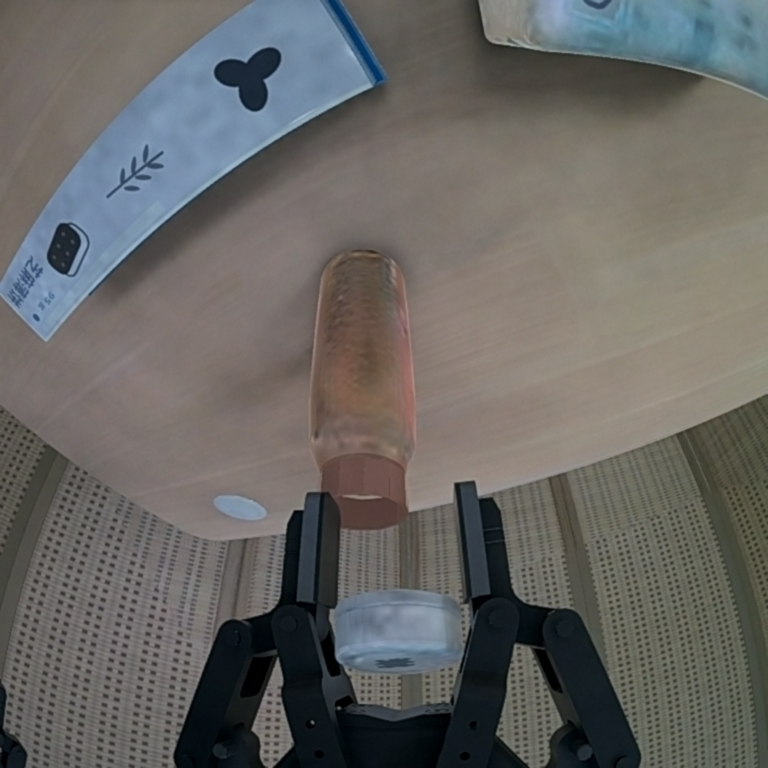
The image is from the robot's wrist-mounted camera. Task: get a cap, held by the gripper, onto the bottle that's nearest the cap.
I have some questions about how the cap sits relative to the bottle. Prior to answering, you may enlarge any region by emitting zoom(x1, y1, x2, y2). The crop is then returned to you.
zoom(210, 440, 470, 700)
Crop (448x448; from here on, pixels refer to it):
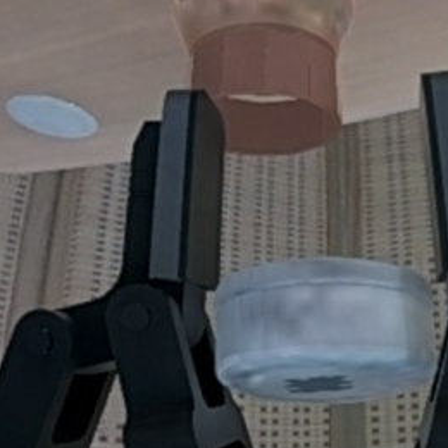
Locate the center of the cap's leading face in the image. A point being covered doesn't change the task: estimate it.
(323, 299)
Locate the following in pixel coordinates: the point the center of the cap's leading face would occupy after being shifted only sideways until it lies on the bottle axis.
(256, 300)
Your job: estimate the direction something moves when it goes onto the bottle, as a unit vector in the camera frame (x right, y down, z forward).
[0.00, -0.73, 0.69]
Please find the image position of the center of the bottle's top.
(262, 127)
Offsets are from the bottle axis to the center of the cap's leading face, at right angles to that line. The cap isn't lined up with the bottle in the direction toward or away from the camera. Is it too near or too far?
Too near
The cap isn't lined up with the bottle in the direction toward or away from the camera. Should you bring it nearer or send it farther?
Farther
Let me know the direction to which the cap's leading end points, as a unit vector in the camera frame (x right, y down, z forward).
[0.01, -0.58, 0.81]
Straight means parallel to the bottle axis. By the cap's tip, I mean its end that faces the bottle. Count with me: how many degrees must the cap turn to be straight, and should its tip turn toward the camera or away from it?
11 degrees, toward the camera.
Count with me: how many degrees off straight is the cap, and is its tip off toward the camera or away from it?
11 degrees, away from the camera.
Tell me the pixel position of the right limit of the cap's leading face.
(430, 295)
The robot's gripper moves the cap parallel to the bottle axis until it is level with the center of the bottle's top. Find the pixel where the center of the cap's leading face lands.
(321, 123)
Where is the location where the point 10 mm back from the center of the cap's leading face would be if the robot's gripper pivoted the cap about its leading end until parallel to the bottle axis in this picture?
(324, 349)
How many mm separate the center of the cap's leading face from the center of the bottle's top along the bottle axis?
38 mm
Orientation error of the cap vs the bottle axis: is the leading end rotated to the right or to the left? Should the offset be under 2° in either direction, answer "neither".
neither
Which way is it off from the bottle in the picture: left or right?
Right
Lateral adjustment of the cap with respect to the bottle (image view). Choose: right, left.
Left
